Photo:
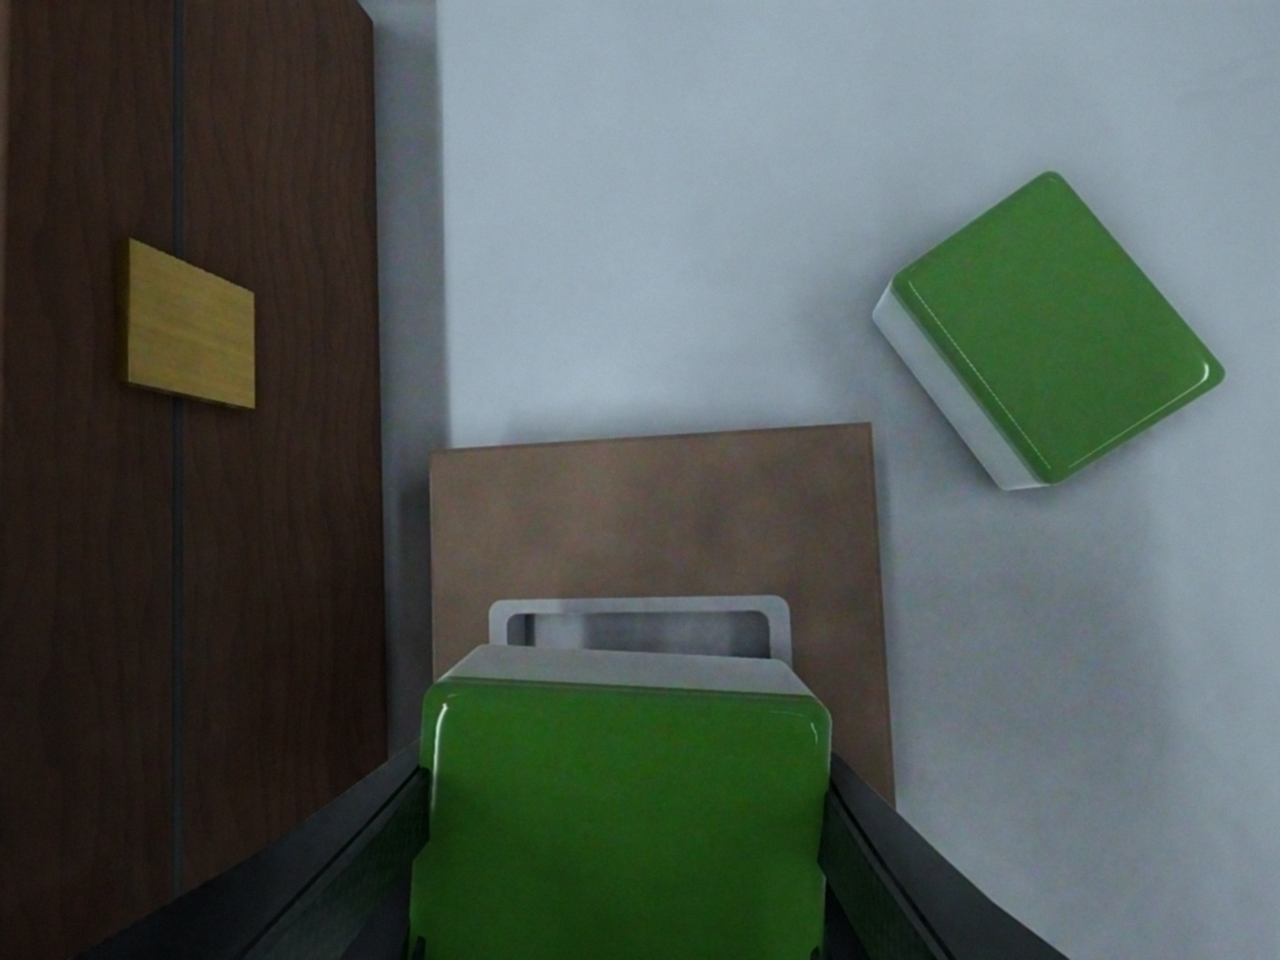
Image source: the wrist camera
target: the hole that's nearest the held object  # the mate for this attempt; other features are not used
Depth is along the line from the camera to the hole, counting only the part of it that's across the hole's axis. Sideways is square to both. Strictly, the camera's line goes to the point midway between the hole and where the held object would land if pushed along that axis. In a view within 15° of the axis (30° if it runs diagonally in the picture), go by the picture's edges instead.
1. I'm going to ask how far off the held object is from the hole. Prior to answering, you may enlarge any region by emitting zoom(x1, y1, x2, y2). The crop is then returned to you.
zoom(340, 320, 980, 960)
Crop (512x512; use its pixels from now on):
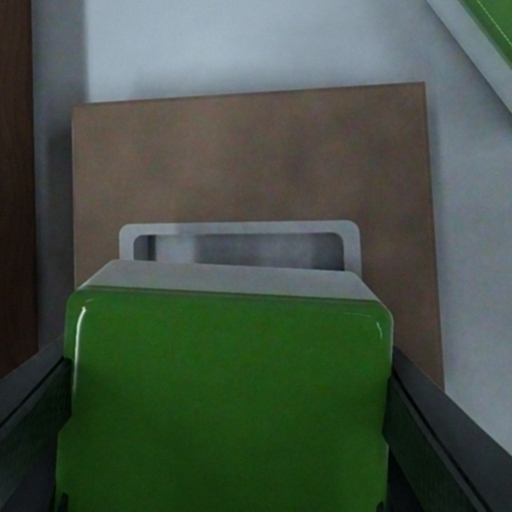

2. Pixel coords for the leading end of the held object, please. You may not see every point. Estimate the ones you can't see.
(228, 354)

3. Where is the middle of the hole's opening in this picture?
(237, 312)

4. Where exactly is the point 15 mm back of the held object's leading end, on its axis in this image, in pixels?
(226, 389)

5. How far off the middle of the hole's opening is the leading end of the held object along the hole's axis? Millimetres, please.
21 mm

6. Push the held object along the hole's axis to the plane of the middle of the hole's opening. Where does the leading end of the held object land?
(245, 321)

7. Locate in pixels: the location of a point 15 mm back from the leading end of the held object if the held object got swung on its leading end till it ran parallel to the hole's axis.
(211, 387)

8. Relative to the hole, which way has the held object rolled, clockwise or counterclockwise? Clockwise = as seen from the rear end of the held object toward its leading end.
Clockwise

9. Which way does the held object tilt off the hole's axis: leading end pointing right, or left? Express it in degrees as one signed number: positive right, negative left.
-9

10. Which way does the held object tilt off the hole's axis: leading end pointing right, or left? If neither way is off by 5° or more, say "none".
Left
